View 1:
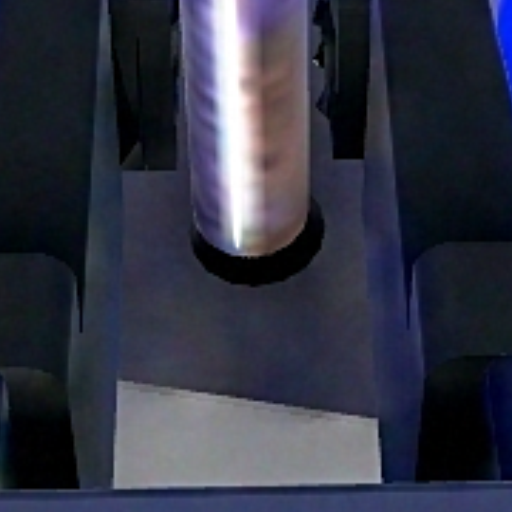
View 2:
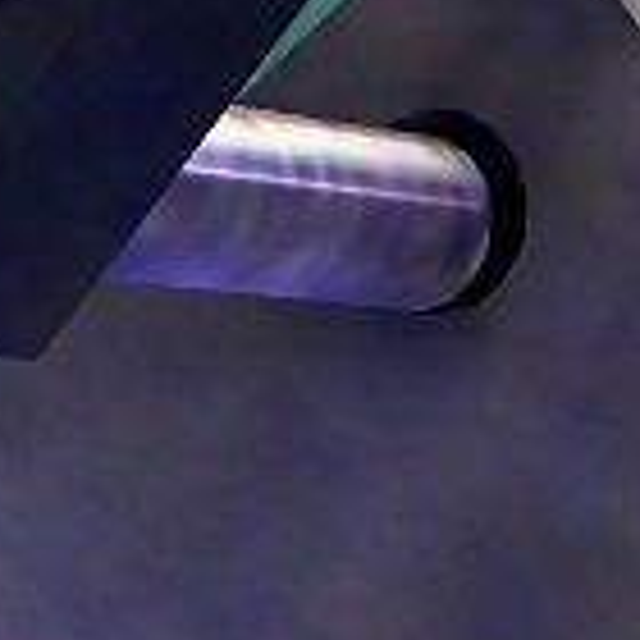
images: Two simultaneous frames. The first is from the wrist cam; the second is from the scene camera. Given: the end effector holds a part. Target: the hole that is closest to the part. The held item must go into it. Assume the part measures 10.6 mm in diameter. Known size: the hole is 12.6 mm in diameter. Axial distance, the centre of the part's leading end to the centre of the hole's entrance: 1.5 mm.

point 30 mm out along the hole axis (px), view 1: x=228, y=6
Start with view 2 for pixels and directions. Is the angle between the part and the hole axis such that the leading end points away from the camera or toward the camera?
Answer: toward
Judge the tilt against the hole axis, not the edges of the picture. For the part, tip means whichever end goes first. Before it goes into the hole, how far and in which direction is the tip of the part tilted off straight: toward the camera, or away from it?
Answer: 3° toward the camera
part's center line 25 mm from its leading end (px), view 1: x=244, y=25
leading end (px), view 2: x=423, y=223
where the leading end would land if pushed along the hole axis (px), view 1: x=252, y=224
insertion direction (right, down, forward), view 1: [0.08, 0.76, 0.64]
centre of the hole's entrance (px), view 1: x=257, y=229
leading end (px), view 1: x=250, y=214
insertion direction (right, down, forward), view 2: [0.45, 0.02, 0.89]
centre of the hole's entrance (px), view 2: x=436, y=212
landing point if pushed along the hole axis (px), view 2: x=435, y=224
